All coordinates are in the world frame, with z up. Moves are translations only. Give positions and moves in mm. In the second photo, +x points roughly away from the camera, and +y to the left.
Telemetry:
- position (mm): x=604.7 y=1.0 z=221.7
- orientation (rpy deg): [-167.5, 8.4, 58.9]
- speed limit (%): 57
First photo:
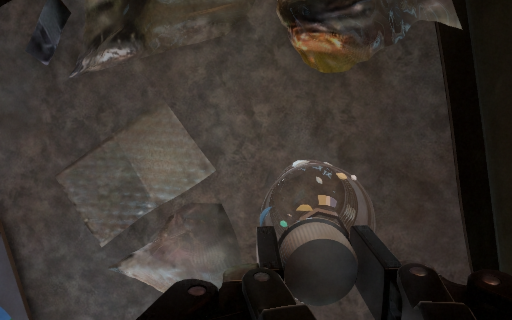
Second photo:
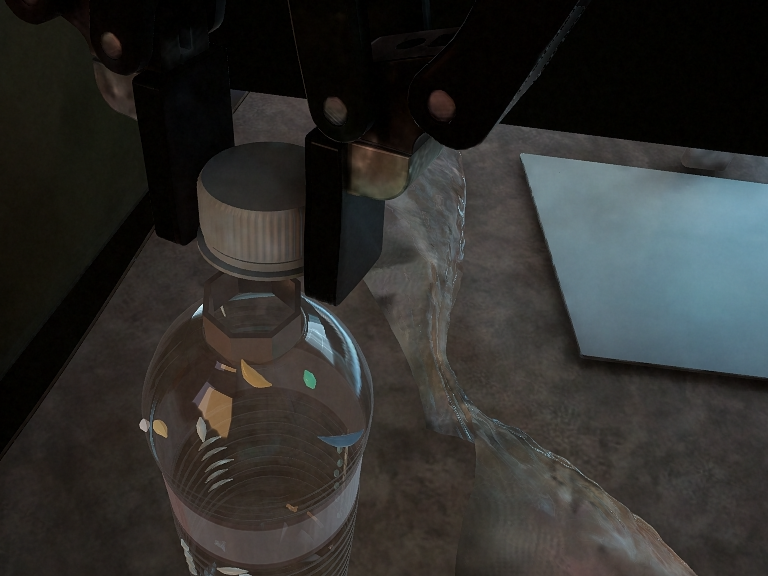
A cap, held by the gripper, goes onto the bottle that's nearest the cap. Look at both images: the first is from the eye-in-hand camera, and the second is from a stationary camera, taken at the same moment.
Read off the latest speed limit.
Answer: 57%

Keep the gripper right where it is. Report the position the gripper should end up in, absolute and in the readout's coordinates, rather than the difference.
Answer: x=604.7 y=1.0 z=221.7
